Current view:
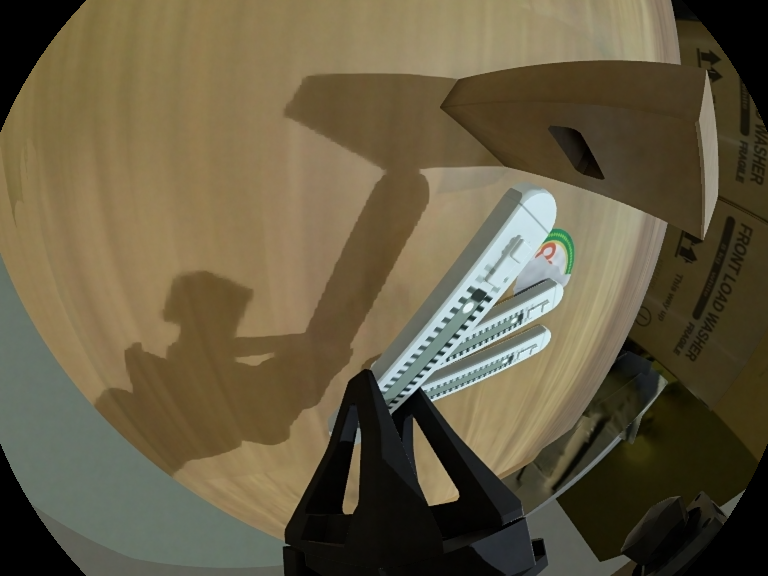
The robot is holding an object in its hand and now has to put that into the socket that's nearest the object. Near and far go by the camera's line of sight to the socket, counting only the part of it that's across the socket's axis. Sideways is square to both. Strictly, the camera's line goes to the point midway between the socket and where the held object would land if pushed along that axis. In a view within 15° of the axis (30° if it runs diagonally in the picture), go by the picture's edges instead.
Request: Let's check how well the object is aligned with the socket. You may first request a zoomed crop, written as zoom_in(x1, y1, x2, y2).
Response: zoom_in(400, 80, 710, 390)
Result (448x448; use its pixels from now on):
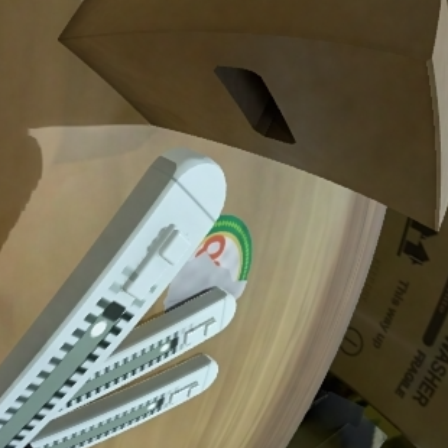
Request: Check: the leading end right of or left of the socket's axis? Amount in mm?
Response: left, 4.1 mm
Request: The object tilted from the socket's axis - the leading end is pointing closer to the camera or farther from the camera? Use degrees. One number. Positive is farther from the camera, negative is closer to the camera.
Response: -4.0
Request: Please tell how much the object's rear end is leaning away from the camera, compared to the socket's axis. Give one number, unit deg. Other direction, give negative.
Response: 4.0
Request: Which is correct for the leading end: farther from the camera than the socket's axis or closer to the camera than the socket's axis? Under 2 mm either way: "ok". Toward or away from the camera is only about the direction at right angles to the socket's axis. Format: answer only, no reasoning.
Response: farther
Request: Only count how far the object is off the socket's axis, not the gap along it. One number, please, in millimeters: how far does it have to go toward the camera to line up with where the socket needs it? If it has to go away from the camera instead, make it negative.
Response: +13.4 mm
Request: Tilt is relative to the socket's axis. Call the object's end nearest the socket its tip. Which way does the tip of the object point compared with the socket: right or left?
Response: Right
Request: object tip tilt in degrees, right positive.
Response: 4.5
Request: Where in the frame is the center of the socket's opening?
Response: (257, 106)
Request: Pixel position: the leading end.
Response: (208, 159)
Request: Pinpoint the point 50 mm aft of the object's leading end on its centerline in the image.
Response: (91, 314)
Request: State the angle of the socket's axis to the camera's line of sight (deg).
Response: 62.5°
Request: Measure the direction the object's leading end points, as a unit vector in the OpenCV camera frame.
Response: [0.54, -0.76, -0.36]
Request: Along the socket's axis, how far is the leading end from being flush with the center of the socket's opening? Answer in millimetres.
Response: 13.7 mm
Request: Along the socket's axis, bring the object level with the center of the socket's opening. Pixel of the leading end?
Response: (232, 117)
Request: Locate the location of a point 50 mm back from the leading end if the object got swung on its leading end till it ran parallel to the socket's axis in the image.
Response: (101, 326)
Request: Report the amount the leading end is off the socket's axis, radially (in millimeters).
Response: 14.0 mm
